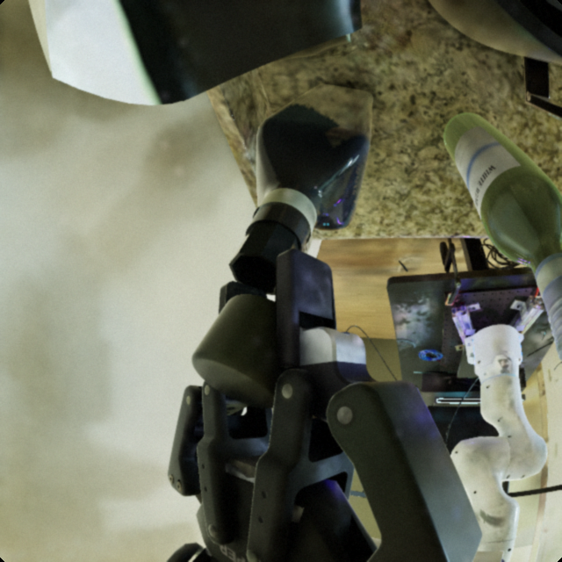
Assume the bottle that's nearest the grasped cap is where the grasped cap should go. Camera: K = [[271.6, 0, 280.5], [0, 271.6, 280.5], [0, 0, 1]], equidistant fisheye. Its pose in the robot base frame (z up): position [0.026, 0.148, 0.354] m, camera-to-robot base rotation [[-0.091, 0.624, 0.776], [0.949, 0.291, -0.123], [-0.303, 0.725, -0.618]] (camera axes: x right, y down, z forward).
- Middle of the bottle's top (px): [256, 275]
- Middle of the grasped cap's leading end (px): [265, 325]
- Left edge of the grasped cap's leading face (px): [226, 304]
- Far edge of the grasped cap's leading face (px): [254, 343]
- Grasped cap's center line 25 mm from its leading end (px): [234, 384]
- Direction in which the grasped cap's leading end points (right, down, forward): [0.36, -0.65, 0.67]
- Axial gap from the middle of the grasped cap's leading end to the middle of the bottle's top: 23.9 mm
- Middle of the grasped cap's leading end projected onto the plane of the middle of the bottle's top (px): [284, 278]

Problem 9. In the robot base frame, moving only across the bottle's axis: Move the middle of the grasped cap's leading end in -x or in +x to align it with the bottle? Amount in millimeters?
+x, 3.3 mm

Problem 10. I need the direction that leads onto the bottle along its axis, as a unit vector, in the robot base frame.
[0.00, 0.00, -1.00]

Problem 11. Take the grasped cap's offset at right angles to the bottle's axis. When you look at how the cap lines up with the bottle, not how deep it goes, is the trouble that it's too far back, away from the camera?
No

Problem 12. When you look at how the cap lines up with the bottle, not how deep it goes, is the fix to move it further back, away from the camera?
Yes

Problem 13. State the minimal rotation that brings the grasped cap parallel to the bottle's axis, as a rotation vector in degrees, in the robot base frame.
[-4, 4, 0]

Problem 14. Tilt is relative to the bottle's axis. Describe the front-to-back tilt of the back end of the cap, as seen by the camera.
Leaning toward the camera

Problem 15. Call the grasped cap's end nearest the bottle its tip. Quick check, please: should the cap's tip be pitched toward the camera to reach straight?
Yes

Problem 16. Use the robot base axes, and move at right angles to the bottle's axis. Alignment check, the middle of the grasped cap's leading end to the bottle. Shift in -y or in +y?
-y

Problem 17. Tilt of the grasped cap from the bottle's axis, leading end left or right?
Right
